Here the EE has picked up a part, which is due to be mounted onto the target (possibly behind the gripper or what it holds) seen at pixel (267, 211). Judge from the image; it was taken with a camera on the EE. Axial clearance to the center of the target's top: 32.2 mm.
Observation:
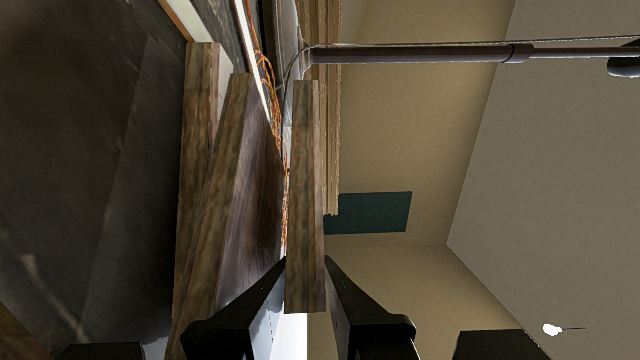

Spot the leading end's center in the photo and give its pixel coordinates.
[298, 200]
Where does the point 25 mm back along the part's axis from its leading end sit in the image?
[317, 200]
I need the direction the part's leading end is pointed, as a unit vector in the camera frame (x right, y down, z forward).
[-1.00, 0.01, -0.03]
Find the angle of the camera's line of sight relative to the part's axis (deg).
85.5 deg
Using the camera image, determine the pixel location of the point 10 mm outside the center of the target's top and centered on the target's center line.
[276, 211]
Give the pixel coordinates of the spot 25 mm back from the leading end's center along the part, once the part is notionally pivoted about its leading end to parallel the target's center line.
[317, 200]
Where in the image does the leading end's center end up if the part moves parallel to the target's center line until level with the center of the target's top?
[272, 201]
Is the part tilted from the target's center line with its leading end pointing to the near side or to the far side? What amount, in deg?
near side, 0.6 deg
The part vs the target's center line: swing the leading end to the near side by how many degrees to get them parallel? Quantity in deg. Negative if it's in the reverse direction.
-0.6
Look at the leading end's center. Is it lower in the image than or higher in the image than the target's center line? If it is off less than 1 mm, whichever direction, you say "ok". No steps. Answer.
higher
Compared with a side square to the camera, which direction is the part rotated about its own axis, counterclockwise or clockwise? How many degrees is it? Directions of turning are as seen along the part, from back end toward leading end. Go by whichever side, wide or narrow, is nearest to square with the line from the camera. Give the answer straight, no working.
clockwise, 18.9 deg
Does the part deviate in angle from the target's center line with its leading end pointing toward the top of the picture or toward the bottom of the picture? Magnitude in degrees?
up, 0.7 deg
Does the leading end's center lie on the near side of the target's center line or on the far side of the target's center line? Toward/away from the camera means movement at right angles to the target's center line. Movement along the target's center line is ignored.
far side
